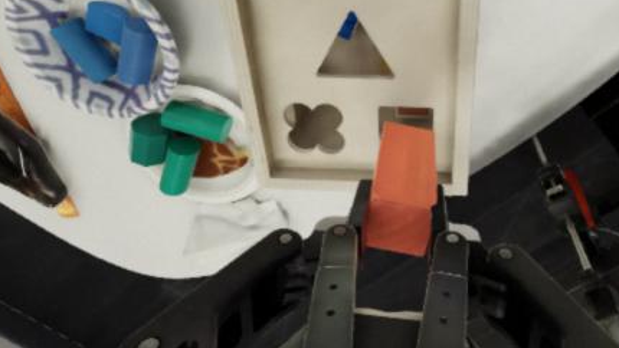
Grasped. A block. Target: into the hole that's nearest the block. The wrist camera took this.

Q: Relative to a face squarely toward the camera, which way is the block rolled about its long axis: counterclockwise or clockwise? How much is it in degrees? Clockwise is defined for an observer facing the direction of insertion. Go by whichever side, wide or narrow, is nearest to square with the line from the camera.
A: 8° clockwise

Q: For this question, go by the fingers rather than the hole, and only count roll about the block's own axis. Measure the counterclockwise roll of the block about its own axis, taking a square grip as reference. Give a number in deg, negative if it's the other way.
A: -10

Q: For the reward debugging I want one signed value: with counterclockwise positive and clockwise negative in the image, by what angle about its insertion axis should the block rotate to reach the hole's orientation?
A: 12°

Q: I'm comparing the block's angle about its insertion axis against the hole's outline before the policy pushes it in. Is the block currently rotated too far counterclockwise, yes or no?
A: No.

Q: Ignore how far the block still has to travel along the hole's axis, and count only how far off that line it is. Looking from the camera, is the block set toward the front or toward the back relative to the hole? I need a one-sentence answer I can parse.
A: It is set toward the front.
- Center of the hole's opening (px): (405,130)
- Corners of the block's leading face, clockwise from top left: (384,120), (435,130), (424,170), (376,161)
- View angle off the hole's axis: 34°
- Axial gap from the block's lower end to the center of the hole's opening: 26.7 mm
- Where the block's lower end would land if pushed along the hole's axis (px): (408,120)
